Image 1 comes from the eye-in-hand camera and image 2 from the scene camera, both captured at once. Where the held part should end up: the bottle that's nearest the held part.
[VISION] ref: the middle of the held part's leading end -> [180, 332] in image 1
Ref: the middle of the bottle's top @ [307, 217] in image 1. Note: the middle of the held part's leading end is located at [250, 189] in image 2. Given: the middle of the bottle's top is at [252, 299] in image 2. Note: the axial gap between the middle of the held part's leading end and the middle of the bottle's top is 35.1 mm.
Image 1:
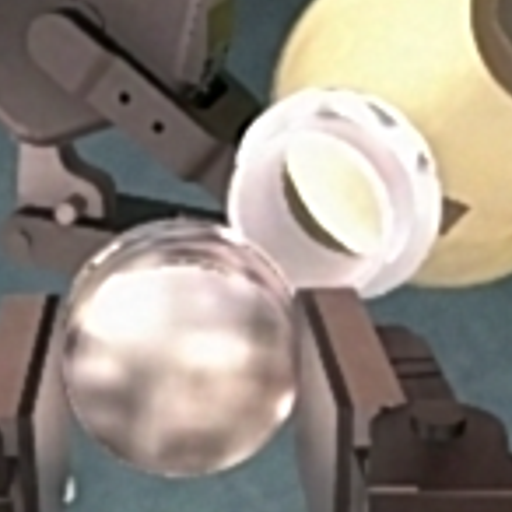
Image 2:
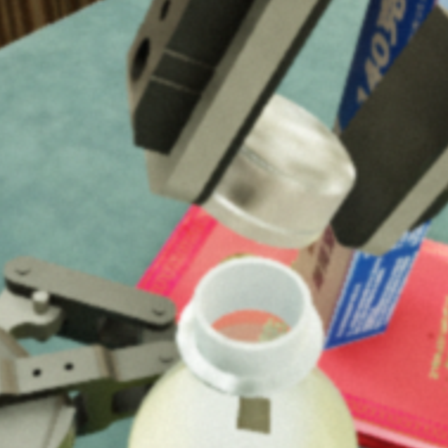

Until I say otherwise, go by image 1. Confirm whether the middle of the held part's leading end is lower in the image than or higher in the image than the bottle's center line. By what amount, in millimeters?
lower, 4 mm
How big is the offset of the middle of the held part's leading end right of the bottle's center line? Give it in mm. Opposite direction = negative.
-3
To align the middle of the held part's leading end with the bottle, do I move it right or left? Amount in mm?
right, 3 mm
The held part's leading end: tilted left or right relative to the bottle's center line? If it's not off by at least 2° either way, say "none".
left
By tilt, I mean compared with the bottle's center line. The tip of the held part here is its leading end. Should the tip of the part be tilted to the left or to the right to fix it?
The tip should be tilted to the right.
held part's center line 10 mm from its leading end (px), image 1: [181, 362]
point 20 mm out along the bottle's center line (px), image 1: [251, 262]
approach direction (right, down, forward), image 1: [0.43, -0.32, 0.84]
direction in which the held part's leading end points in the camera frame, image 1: [-0.01, -0.30, 0.96]
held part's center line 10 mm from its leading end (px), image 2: [279, 144]
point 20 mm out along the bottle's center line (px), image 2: [257, 233]
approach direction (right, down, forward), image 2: [-0.11, 0.70, 0.71]
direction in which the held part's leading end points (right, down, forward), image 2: [-0.52, 0.70, 0.49]
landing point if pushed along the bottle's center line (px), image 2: [243, 317]
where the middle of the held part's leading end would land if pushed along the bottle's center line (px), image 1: [289, 243]
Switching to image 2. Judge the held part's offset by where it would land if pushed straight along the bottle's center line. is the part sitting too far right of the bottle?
no
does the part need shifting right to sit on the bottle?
yes
